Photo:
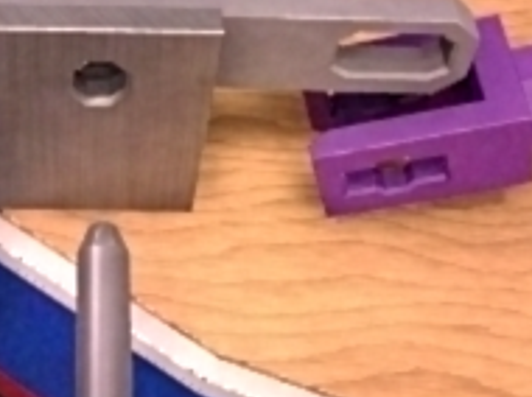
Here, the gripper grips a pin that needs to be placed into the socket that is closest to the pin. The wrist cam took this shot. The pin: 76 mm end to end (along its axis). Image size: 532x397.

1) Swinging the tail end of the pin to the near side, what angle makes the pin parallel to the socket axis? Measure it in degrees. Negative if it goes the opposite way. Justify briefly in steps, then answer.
Leading end at (102, 226)
20 mm back along its center line: (103, 350)
If it were straight, that would be at (105, 341)
The difference has a component of 10.9 px to the far side
At about 3.46 px/mm, that's 10.9 / 3.46 = 3.2 mm
Its tail end leans asin(3.2 / 20) = 9° that way, so its leading end points to the near side
Answer: +9

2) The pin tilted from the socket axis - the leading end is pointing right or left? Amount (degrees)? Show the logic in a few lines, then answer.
Leading end at (102, 226)
20 mm back along its center line: (103, 350)
If it were straight, that would be at (105, 341)
The difference has a component of 1.9 px left
At about 6.91 px/mm, that's 1.9 / 6.91 = 0.3 mm
Its tail end leans asin(0.3 / 20) = 1° that way, so its leading end points right
Answer: Right, 1°

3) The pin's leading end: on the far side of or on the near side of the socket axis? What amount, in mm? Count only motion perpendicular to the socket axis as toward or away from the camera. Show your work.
Leading end at (102, 226), socket at (100, 83)
Gap along the axis ≈ 32.1 mm
Pushed straight in, it lands at (99, 71)
Its miss has a component of 11.7 px to the near side
Scale that way ≈ 3.85 px/mm
Offset = 11.7 / 3.85 = 3.0 mm
Answer: Near side, 3.0 mm
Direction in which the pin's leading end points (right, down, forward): [0.02, -0.85, 0.53]
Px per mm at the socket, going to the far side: 3.8
